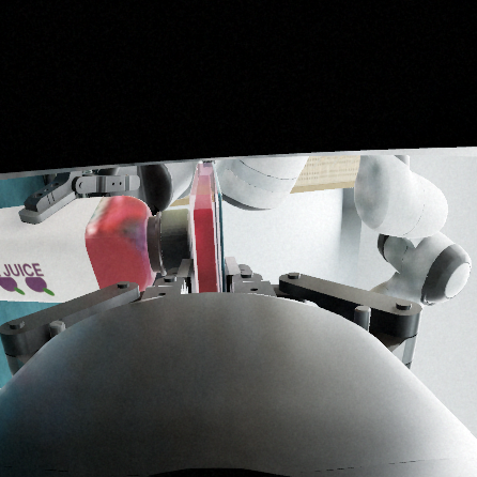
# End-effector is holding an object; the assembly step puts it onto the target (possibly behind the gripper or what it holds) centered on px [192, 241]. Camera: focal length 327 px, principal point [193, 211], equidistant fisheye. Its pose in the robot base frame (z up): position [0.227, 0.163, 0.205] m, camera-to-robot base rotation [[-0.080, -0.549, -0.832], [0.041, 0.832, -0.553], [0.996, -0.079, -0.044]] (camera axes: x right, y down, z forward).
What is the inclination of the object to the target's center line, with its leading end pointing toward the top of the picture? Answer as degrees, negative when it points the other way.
1.3
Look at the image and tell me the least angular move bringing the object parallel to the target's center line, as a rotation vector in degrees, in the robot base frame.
[1, 0, 0]
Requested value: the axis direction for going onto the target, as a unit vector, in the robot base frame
[0.00, 0.00, -1.00]
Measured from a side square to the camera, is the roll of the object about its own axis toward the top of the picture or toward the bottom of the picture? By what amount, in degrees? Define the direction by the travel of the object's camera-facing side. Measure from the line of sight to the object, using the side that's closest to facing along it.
19.7° down
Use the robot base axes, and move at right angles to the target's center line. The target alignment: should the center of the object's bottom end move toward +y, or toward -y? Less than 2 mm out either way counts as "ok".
ok
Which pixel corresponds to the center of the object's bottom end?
[198, 241]
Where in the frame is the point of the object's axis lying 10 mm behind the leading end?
[214, 240]
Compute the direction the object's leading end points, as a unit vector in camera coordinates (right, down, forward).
[-1.00, 0.06, 0.05]
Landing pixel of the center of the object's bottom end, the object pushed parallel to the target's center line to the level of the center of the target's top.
[192, 241]
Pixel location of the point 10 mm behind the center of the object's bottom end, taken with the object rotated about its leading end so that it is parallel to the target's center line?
[214, 240]
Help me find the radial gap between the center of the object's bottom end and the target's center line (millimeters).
0.4
